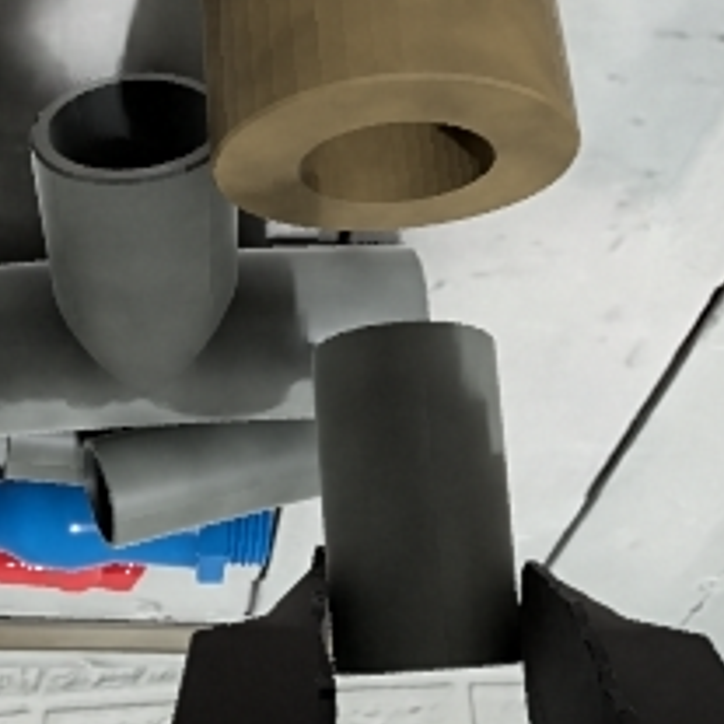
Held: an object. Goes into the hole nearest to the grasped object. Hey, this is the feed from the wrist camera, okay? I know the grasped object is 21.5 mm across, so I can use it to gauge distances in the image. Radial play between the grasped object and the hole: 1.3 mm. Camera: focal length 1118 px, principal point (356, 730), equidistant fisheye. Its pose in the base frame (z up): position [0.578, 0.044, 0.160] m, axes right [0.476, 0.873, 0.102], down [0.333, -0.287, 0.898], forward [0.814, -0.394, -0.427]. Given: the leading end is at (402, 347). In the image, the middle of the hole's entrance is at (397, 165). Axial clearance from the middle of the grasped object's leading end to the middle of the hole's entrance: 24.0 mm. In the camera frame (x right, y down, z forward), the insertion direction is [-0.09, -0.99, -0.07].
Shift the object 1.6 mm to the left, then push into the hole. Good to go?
No. That move goes the wrong way. Shift the object 1.6 mm to the right. Then guide it straight in.

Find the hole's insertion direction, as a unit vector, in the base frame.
[-0.43, 0.24, -0.87]

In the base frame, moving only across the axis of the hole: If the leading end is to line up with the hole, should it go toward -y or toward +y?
+y

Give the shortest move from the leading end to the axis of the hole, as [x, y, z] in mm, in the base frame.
[1.2, 1.2, -0.3]

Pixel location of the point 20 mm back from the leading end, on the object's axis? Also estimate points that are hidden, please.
(416, 514)

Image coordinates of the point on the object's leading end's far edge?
(405, 370)

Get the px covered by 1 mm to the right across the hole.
8.2

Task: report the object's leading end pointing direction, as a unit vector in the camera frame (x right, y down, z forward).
[-0.07, -1.00, -0.06]

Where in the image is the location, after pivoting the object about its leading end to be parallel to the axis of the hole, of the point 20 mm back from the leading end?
(418, 514)

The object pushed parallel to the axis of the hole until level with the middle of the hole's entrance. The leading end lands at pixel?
(383, 163)

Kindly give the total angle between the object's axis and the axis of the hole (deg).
1°
